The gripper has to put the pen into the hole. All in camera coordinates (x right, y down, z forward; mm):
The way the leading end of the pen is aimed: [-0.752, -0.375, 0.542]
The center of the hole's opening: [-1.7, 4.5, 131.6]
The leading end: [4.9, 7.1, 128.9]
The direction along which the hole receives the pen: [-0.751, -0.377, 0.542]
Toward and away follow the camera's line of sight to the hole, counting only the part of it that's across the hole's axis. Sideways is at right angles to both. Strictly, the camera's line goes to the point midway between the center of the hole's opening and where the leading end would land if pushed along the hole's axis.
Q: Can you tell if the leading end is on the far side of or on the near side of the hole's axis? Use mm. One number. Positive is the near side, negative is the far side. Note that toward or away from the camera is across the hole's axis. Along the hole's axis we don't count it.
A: -1.6
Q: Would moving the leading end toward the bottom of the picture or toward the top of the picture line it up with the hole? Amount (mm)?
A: 0.7 mm down
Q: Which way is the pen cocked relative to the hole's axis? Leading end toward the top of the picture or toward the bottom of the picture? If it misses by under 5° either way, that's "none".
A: none
